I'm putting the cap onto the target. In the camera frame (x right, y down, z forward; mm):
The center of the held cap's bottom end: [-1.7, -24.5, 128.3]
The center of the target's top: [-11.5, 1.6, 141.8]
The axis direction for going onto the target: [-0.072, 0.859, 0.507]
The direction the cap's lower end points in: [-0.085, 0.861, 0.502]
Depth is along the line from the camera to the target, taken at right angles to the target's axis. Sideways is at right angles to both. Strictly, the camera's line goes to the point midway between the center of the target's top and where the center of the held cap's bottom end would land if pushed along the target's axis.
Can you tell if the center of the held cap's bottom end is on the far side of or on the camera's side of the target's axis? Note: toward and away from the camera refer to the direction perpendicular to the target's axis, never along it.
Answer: Far side
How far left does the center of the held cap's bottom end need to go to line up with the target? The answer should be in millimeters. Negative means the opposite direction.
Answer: 7.7
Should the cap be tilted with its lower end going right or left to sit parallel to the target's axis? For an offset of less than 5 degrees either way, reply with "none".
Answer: none
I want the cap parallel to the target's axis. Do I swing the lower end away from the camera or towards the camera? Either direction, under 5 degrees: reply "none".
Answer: none
